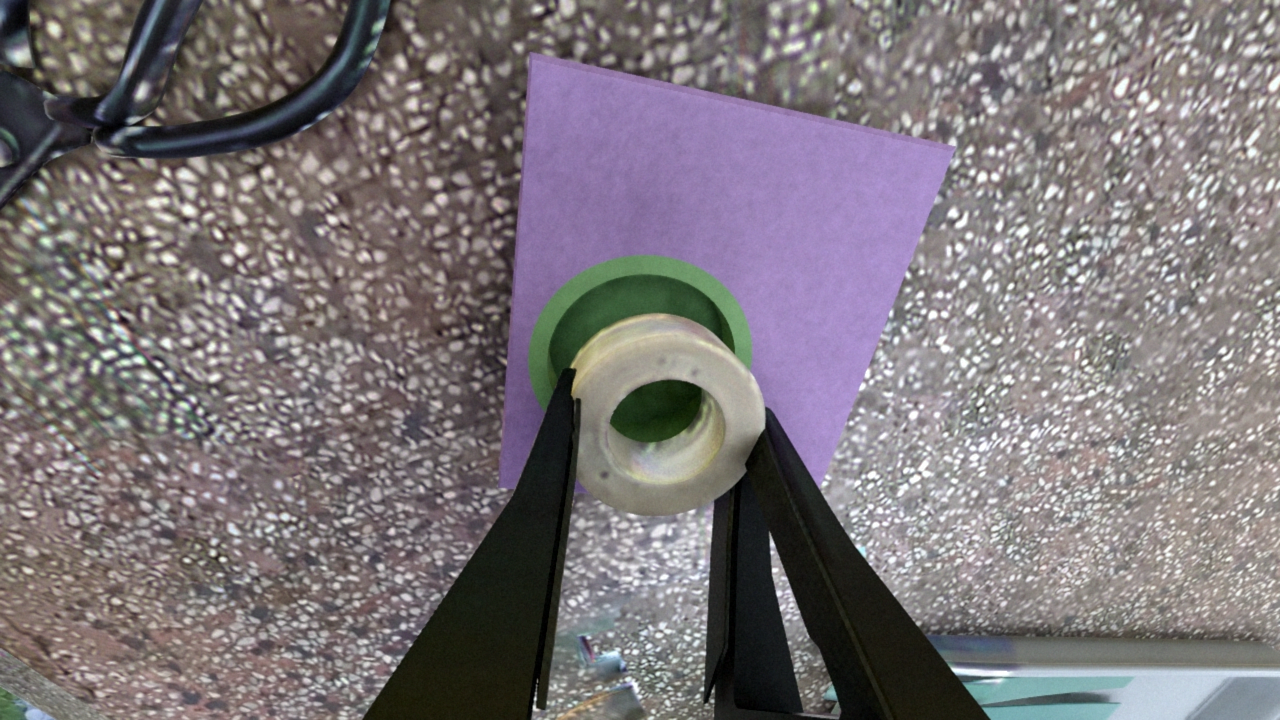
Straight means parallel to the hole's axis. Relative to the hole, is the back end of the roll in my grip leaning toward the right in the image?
Yes

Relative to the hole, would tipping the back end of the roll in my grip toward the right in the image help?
No

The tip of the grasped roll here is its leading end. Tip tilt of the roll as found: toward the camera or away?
As found, the tip is tilted 3° away from the camera.

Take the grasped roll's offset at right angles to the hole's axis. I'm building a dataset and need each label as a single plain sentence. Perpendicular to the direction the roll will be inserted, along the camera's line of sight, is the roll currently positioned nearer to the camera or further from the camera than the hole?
It is positioned further from the camera.
